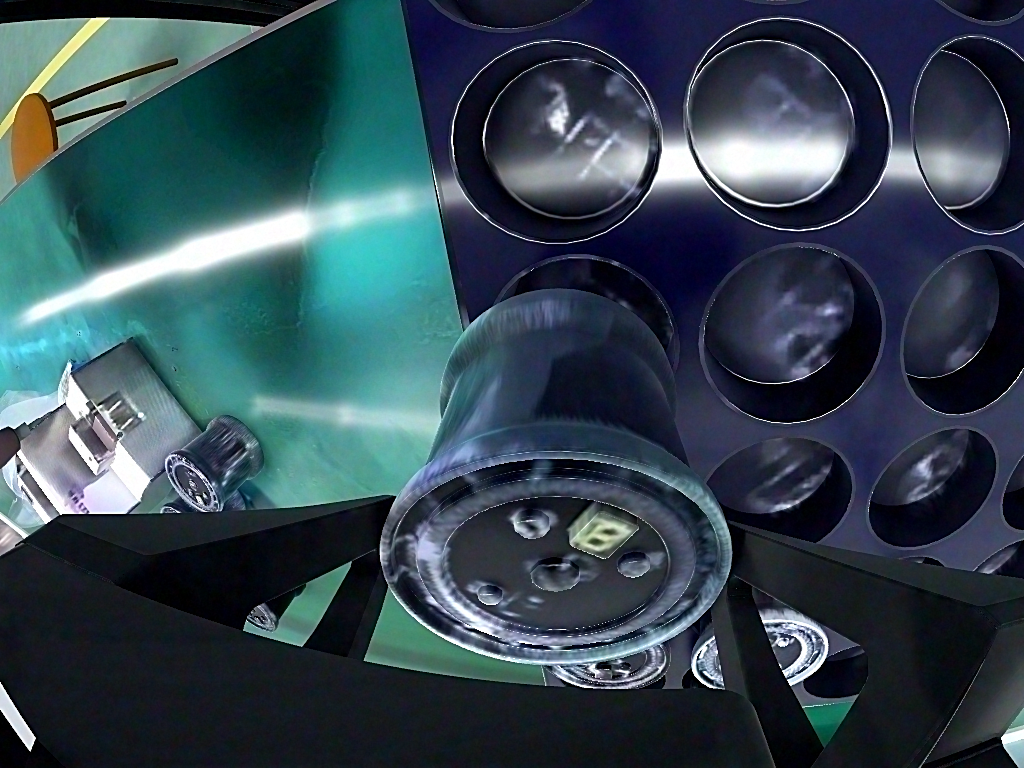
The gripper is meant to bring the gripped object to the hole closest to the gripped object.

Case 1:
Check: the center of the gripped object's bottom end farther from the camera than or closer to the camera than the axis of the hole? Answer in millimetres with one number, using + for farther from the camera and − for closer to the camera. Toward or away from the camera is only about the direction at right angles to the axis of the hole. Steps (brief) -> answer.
Leading end at [558, 393], hole at [580, 347]
Gap along the axis ≈ 44.9 mm
Pushed straight in, it lands at [580, 338]
Its miss has a component of 7.9 px closer to the camera
Scale that way ≈ 2.34 px/mm
Offset = 7.9 / 2.34 = 3.4 mm
=> -3.4
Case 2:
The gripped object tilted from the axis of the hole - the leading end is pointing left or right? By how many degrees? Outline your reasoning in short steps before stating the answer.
Leading end at [558, 393]
50 mm back along its center line: [556, 509]
If it were straight, that would be at [515, 496]
The difference has a component of 43.0 px right
At about 4.32 px/mm, that's 43.0 / 4.32 = 10.0 mm
Its back end leans asin(10.0 / 50) = 12° that way, so its leading end points left
=> 12° left
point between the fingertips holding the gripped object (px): [556, 537]
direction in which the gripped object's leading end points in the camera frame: [0.08, -0.52, 0.85]
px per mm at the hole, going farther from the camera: 2.3
